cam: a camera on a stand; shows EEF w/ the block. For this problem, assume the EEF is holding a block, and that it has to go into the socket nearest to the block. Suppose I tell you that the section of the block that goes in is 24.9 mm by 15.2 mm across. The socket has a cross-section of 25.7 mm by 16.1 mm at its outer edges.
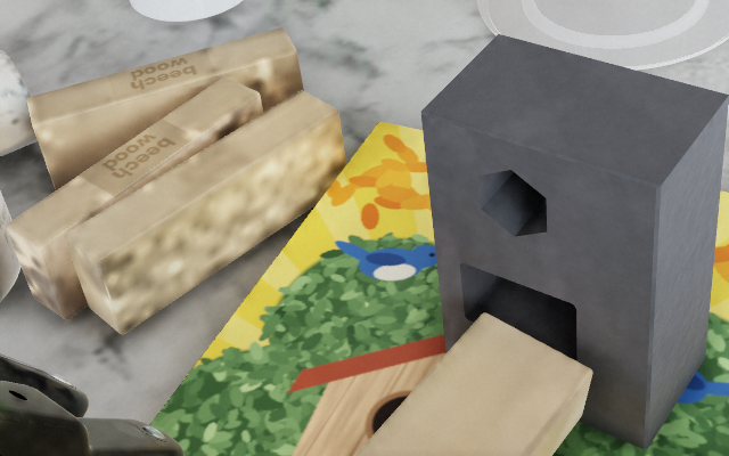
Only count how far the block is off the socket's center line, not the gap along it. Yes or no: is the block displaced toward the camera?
No

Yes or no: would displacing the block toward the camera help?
Yes

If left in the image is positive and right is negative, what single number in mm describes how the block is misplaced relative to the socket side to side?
-8.4 mm

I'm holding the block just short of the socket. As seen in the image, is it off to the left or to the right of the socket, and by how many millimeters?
To the right, 8.4 mm

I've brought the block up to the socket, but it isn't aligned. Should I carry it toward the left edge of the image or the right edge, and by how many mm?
The left edge, 8.4 mm

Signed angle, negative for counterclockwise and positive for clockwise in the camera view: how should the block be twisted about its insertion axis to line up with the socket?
-9°

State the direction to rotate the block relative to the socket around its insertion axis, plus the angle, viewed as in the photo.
counterclockwise, 9°
